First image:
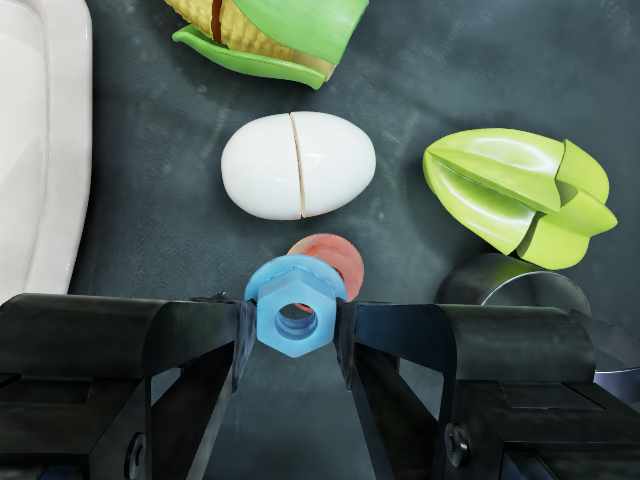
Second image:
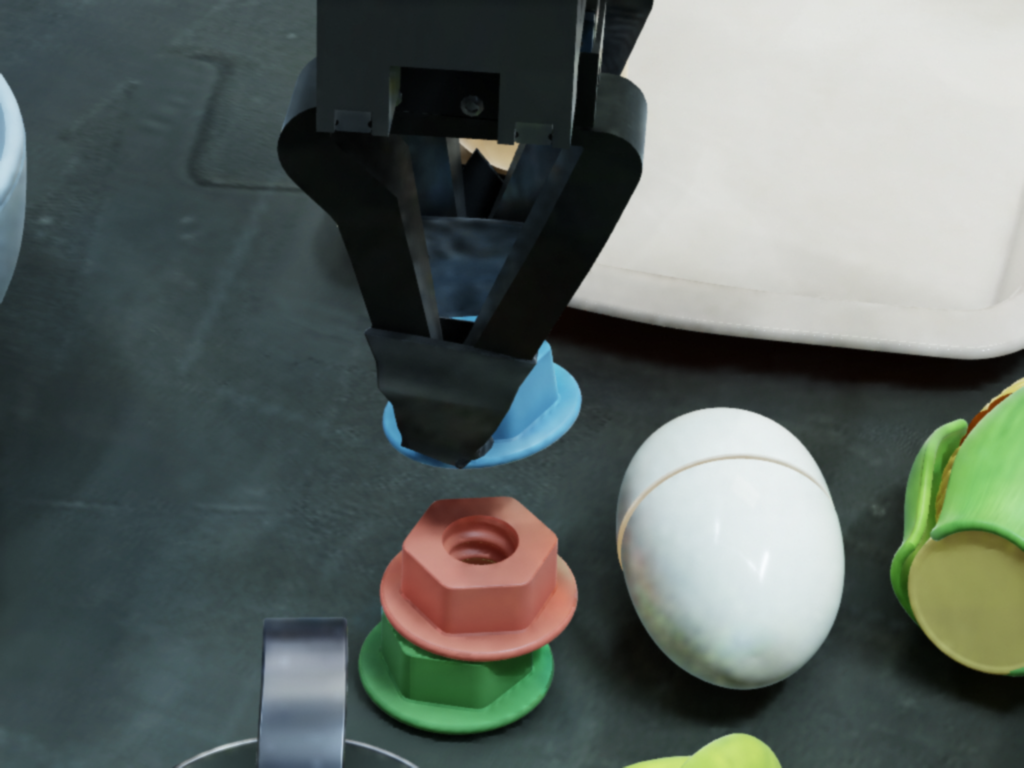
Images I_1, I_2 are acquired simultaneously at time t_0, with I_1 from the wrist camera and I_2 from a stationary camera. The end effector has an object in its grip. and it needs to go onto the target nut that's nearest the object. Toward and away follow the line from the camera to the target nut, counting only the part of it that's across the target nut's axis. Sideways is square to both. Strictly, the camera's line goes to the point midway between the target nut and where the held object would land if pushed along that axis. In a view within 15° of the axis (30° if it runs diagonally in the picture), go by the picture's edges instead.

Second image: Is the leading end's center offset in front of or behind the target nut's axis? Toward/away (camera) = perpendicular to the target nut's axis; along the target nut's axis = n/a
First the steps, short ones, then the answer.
The second image: leading end at [482, 415], target nut at [479, 539]
The first image: leading end at [296, 300], target nut at [327, 283]
Let g be the gap along the axis, d the offset away from the second image's camera, and s the offset to the right in the second image
s ≈ -0.1 mm
In the second image it looks 21.3 mm out along the axis: 0.77 g + 0.64 d = 21.3
In the first image it looks -12.1 mm across the axis (right is positive): -0.9 d + 0.45 s = -12.1
Solving: g = 16.5 mm, d = 13.4 mm
Final answer: behind

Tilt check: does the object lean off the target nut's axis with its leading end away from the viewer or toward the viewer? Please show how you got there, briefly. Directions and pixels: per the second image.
Leading end at [482, 415]
10 mm back along its center line: [474, 366]
If it were straight, that would be at [484, 368]
The difference has a component of 2.9 px away from the viewer
At about 3.53 px/mm, that's 2.9 / 3.53 = 0.8 mm
Its tail end leans asin(0.8 / 10) = 5° that way, so its leading end points toward the viewer
Final answer: toward

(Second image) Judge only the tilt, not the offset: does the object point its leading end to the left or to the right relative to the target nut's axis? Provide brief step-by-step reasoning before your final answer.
Leading end at [482, 415]
10 mm back along its center line: [474, 366]
If it were straight, that would be at [484, 368]
The difference has a component of 9.4 px to the left
At about 5.89 px/mm, that's 9.4 / 5.89 = 1.6 mm
Its tail end leans asin(1.6 / 10) = 9° that way, so its leading end points to the right
Final answer: right
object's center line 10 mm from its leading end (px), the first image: [296, 316]
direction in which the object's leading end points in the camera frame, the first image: [-0.06, -0.35, 0.94]
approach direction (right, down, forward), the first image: [-0.14, -0.19, 0.97]
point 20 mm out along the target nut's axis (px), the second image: [482, 448]
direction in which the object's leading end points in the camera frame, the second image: [0.13, 0.84, 0.53]
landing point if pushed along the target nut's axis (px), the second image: [480, 490]
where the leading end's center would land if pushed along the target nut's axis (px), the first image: [292, 285]

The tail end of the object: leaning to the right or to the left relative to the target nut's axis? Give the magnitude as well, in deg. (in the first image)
left, 7°
